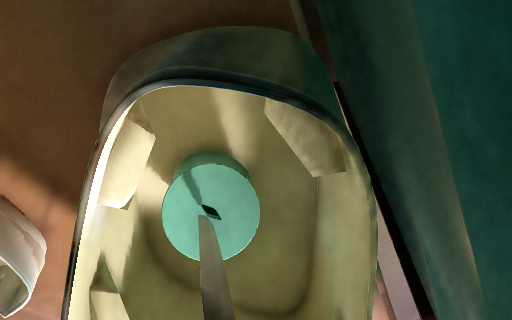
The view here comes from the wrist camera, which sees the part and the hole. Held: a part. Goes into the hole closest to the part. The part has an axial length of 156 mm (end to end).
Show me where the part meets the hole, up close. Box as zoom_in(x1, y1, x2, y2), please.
zoom_in(150, 180, 250, 280)
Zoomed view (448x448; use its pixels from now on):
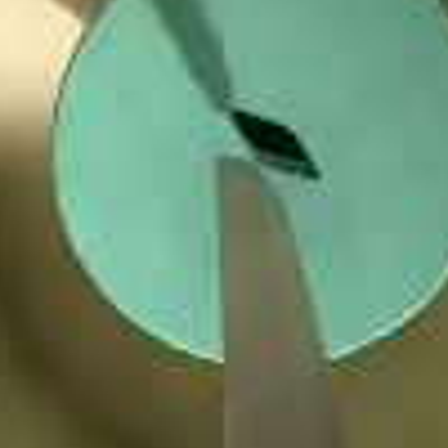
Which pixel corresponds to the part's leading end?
[248, 170]
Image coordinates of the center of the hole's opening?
[275, 146]
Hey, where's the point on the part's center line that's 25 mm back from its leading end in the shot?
[256, 237]
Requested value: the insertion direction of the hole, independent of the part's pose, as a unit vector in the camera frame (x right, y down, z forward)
[-0.14, 0.02, 0.99]
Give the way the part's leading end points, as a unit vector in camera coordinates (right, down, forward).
[-0.13, -0.13, 0.98]
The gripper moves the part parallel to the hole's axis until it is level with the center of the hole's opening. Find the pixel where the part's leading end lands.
[246, 166]
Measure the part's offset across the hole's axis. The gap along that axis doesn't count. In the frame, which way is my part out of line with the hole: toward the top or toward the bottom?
bottom
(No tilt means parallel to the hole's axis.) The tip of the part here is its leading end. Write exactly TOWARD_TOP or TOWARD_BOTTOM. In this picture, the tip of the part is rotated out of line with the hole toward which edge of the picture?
TOWARD_TOP
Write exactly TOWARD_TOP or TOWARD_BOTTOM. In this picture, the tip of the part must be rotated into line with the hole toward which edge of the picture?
TOWARD_BOTTOM
